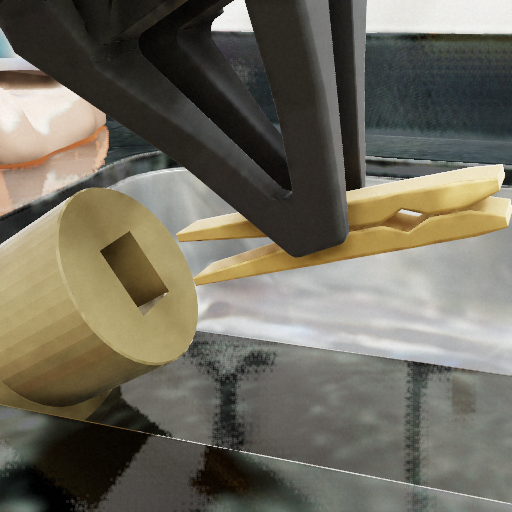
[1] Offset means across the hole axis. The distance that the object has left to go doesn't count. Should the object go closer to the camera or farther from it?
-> Closer
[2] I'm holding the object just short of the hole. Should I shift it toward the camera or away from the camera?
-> I should shift it toward the camera.
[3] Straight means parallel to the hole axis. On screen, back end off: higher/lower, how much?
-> Lower, 14°
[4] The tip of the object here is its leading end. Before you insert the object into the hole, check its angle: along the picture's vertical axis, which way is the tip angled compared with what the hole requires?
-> Up
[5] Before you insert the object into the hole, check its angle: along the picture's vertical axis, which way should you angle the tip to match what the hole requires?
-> Down
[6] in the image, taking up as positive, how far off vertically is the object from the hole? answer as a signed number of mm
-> -3.3 mm
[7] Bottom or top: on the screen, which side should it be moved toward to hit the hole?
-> top
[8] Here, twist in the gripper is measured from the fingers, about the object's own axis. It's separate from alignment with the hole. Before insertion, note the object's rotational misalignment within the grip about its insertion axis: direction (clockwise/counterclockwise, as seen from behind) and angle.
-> Clockwise, 3°
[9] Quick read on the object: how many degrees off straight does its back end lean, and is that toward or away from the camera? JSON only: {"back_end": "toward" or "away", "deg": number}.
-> {"back_end": "toward", "deg": 9}
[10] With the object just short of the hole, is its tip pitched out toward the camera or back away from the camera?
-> Back away from the camera
